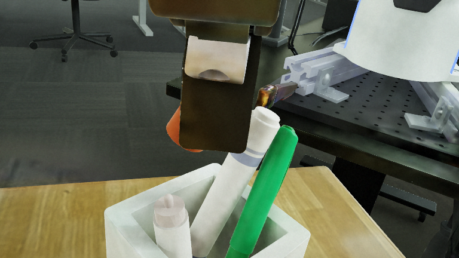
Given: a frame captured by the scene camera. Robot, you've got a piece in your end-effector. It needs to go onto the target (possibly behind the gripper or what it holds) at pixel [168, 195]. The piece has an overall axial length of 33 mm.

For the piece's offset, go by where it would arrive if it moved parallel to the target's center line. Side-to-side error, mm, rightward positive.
5 mm
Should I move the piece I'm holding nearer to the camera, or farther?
I should move it nearer.
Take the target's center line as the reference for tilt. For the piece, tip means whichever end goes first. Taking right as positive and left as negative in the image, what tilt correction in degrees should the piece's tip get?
27°
